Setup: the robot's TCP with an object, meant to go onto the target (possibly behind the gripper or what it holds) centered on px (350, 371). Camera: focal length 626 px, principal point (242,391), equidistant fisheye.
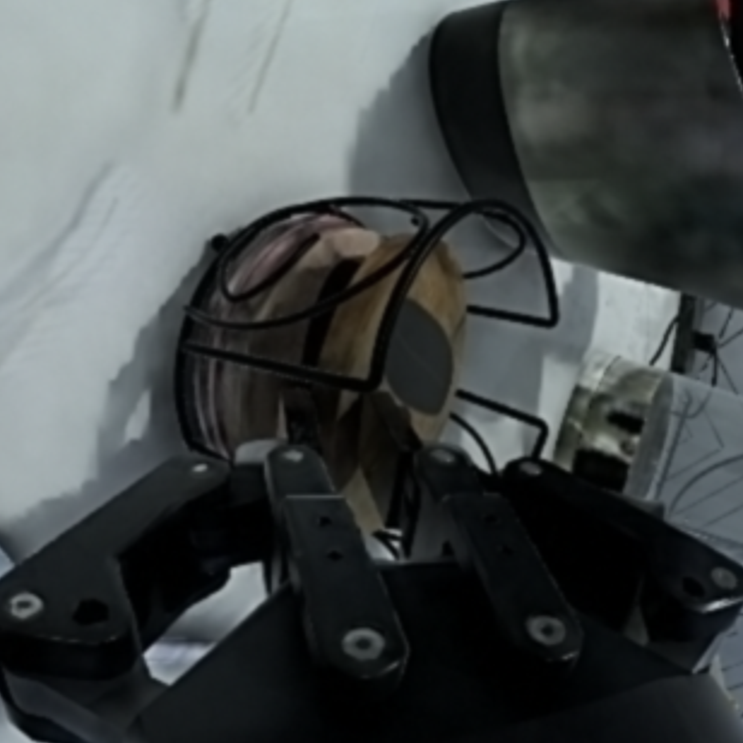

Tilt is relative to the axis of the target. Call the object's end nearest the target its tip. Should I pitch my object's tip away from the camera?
Yes.

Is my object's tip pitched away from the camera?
No.

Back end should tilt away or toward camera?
toward
